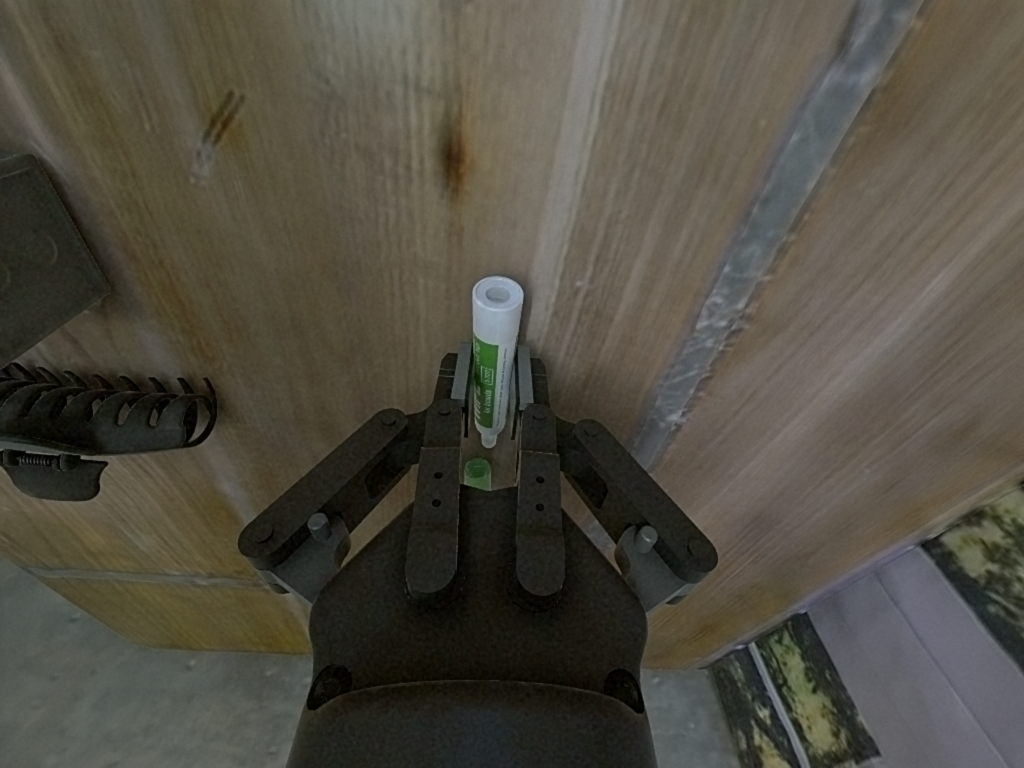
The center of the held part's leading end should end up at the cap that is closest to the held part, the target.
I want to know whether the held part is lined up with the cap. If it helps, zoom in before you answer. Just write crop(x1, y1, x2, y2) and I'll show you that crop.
crop(420, 390, 530, 500)
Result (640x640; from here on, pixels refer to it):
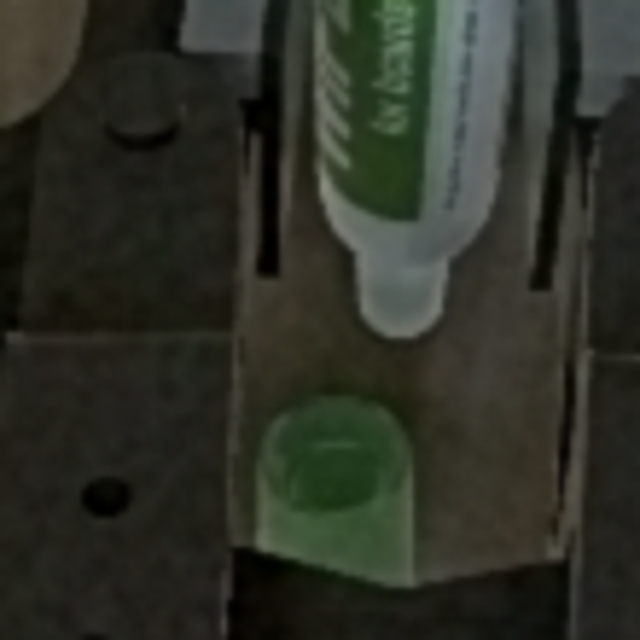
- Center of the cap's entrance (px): (335, 455)
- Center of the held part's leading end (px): (389, 336)
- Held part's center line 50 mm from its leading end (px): (405, 56)
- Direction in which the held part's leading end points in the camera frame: [-0.08, 0.59, 0.80]
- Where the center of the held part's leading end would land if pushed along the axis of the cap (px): (387, 419)
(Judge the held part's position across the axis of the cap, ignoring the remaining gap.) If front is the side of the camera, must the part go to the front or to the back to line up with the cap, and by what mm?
To the front, 4.4 mm.
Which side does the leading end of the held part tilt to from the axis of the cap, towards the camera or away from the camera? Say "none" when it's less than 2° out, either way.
Away
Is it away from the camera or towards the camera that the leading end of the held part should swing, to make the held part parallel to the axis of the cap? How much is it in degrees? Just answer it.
Towards, 10.9°
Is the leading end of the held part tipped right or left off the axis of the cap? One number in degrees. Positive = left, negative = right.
0.9
